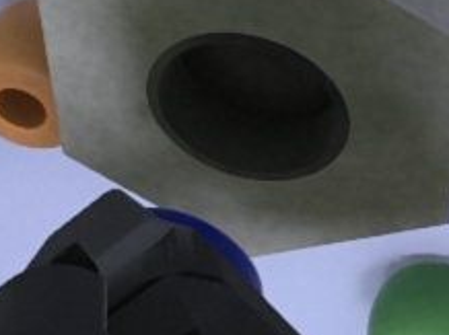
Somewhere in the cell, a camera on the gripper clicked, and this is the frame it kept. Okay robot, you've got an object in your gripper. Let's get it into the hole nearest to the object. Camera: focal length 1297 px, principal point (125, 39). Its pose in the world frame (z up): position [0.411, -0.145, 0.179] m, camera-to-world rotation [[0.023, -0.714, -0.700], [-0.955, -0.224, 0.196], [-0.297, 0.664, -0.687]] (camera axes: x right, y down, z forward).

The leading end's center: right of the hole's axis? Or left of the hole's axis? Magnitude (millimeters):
0.8 mm left

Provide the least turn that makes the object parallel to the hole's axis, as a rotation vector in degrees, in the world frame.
[9, 3, 0]

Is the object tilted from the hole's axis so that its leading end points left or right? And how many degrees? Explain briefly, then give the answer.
Leading end at (191, 257)
10 mm back along its center line: (163, 307)
If it were straight, that would be at (173, 309)
The difference has a component of 10.3 px left
At about 6.78 px/mm, that's 10.3 / 6.78 = 1.5 mm
Its tail end leans asin(1.5 / 10) = 9° that way, so its leading end points right
=> 9° right

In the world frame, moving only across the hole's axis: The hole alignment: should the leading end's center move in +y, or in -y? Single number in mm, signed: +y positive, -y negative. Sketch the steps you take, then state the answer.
Move right ≈ 0.8 mm, along [-0.13, -0.99, 0.00]
Move away from the camera ≈ -7.5 mm, along [-0.99, 0.13, 0.00]
y: 0.8 × -0.99 + -7.5 × 0.13 = -1.8 mm
=> -1.8

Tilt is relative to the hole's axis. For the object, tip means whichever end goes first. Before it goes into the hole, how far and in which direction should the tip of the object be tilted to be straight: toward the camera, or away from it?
4° away from the camera

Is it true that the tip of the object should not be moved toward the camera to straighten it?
Yes

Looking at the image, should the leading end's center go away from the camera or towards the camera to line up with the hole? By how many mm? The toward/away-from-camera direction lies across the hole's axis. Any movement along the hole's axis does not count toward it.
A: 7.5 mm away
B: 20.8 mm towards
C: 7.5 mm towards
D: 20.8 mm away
C

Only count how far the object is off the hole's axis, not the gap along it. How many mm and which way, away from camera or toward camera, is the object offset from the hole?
7.5 mm away from the camera.

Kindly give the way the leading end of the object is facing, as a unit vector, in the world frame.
[0.05, -0.16, -0.99]

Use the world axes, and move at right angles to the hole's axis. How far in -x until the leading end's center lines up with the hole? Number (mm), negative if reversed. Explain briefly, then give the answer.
Move right ≈ 0.8 mm, along [-0.13, -0.99, 0.00]
Move away from the camera ≈ -7.5 mm, along [-0.99, 0.13, 0.00]
x: 0.8 × -0.13 + -7.5 × -0.99 = 7.3 mm
=> -7.3

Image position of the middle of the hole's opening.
(246, 110)

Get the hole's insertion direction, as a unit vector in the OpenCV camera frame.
[0.30, -0.66, 0.69]

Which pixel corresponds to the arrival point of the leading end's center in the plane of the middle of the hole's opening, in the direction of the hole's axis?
(231, 137)
